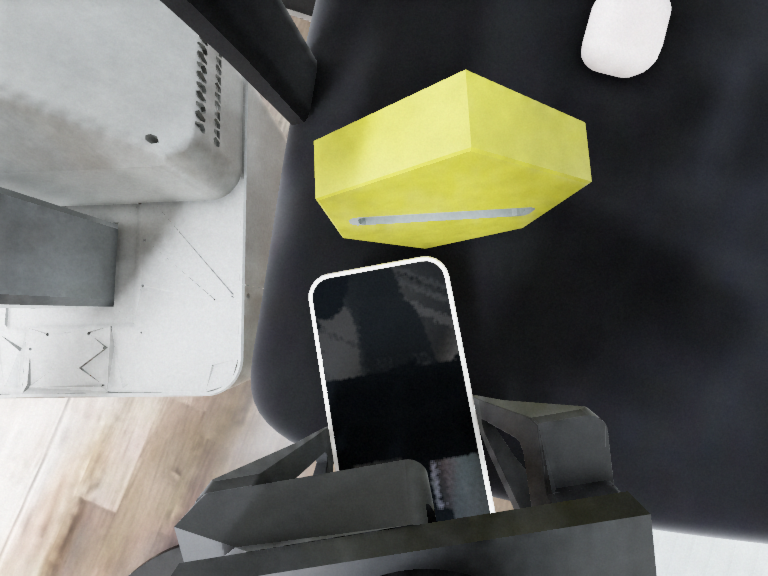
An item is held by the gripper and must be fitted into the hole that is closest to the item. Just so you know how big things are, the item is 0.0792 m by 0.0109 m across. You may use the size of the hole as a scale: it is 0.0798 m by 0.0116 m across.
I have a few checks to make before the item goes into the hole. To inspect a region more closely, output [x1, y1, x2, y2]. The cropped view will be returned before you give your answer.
[220, 100, 650, 530]
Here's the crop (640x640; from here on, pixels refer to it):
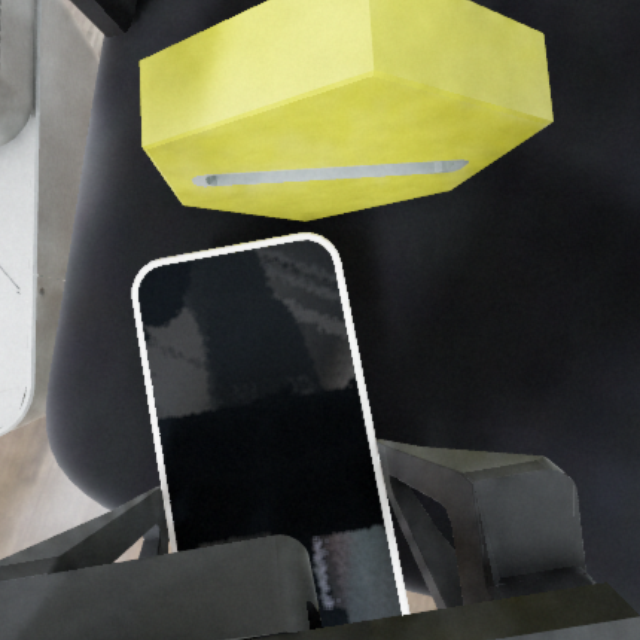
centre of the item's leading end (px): (230, 246)
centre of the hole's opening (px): (327, 173)
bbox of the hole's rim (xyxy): [206, 161, 454, 185]
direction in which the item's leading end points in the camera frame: [-0.17, -0.98, 0.08]
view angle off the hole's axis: 73°
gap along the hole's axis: 18.3 mm
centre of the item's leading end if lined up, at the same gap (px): (331, 229)
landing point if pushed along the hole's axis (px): (227, 199)
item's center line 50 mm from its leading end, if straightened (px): (236, 380)
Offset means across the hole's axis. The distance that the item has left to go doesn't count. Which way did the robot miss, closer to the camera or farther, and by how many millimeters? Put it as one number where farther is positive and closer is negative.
+23.0 mm
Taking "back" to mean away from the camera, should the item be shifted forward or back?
forward
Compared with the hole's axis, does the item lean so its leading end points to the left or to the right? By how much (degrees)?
left, 7°
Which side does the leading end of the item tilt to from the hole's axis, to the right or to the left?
left
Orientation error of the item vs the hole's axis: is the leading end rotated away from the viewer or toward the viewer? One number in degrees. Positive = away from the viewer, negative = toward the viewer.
-1
